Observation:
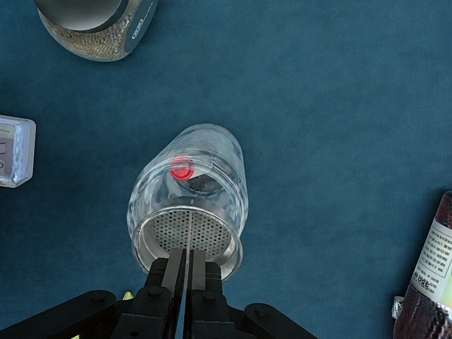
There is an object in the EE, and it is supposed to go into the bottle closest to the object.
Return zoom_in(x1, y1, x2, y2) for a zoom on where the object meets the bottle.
zoom_in(80, 90, 310, 320)
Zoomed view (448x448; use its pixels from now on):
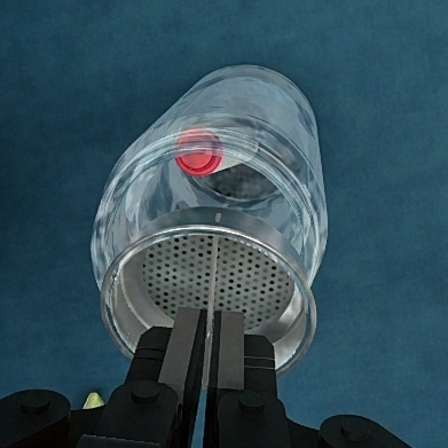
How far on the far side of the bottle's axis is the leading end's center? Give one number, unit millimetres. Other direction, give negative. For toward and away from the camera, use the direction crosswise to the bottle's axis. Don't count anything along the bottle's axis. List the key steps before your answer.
Leading end at [215, 277], bottle at [202, 254]
Gap along the axis ≈ 13.7 mm
Pushed straight in, it lands at [220, 260]
Its miss has a component of 0.7 px away from the camera
Scale that way ≈ 3.65 px/mm
Offset = 0.7 / 3.65 = 0.2 mm
Answer: 0.2
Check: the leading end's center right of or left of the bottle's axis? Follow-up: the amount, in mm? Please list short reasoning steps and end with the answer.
Leading end at [215, 277], bottle at [202, 254]
Gap along the axis ≈ 13.7 mm
Pushed straight in, it lands at [220, 260]
Its miss has a component of 18.6 px right
Scale that way ≈ 3.82 px/mm
Offset = 18.6 / 3.82 = 4.9 mm
Answer: 4.9 mm right
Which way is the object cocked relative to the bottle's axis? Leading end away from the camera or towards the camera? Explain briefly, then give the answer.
If it were straight, the object would be seen about 20° from end-on
It's seen about 40° from end-on
Its tail end leans 40 - 20 = 20° away from the camera, so its leading end points towards the camera
Answer: towards
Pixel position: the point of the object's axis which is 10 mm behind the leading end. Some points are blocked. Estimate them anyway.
[209, 304]
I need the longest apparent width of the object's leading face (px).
178
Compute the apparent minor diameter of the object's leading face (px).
137
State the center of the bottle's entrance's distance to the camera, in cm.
23.2 cm
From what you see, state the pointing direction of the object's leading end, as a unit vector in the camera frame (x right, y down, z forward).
[0.07, -0.52, 0.85]
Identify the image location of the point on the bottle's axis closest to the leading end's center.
[196, 271]
